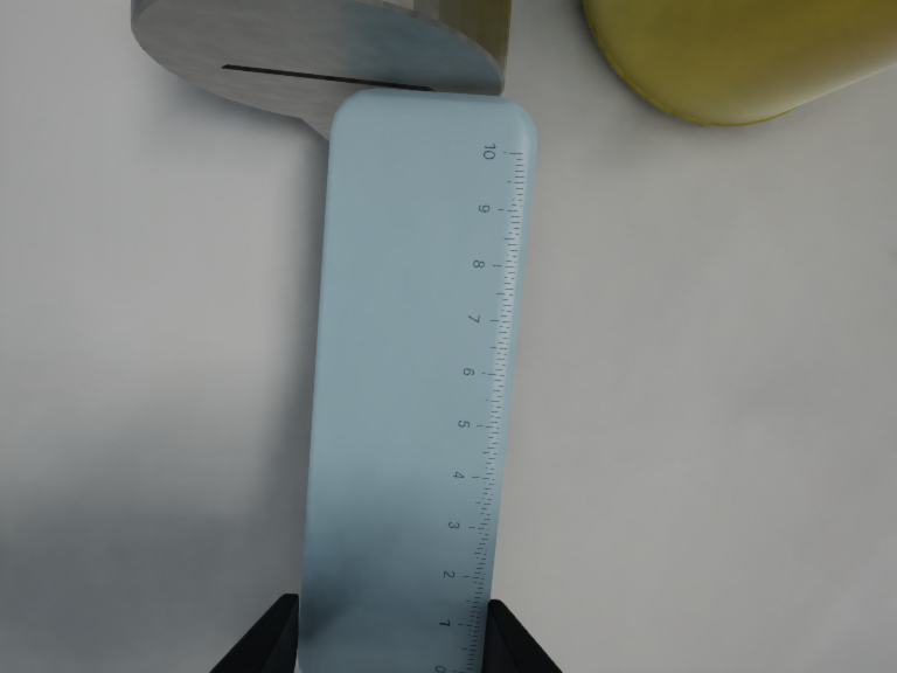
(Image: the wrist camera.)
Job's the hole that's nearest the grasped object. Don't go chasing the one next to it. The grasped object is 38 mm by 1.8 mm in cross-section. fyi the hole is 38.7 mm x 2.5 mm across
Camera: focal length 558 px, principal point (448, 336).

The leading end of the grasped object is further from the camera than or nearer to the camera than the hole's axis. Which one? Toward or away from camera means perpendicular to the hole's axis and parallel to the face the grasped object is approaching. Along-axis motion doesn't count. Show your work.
Leading end at (436, 91), hole at (330, 78)
Gap along the axis ≈ 1.2 mm
Pushed straight in, it lands at (436, 84)
Its miss has a component of 7.3 px nearer to the camera
Scale that way ≈ 1.92 px/mm
Offset = 7.3 / 1.92 = 3.8 mm
=> Nearer

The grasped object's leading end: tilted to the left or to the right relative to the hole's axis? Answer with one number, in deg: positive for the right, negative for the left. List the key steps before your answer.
Leading end at (436, 91)
50 mm back along its center line: (413, 365)
If it were straight, that would be at (416, 366)
The difference has a component of 2.8 px to the left
At about 5.29 px/mm, that's 2.8 / 5.29 = 0.5 mm
Its tail end leans asin(0.5 / 50) = 1° that way, so its leading end points to the right
=> 1

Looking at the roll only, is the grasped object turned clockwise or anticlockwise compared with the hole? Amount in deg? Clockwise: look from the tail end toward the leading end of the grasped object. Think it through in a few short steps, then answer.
Across its leading end, its midline runs from (353, 85) to (520, 96)
Matched to the hole, that would run from (350, 80) to (518, 101)
So it's rolled about 10° anticlockwise
=> 10° anticlockwise

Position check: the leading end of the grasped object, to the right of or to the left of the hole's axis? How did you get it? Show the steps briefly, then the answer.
Leading end at (436, 91), hole at (330, 78)
Gap along the axis ≈ 1.2 mm
Pushed straight in, it lands at (436, 84)
Its miss has a component of 106.4 px to the right
Scale that way ≈ 5.62 px/mm
Offset = 106.4 / 5.62 = 18.9 mm
=> Right

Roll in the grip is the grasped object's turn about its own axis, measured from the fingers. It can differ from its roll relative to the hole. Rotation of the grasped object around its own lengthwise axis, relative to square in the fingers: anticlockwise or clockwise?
Anticlockwise
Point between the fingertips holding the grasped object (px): (391, 620)
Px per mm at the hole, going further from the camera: 2.0
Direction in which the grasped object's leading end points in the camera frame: [0.09, -0.99, -0.11]
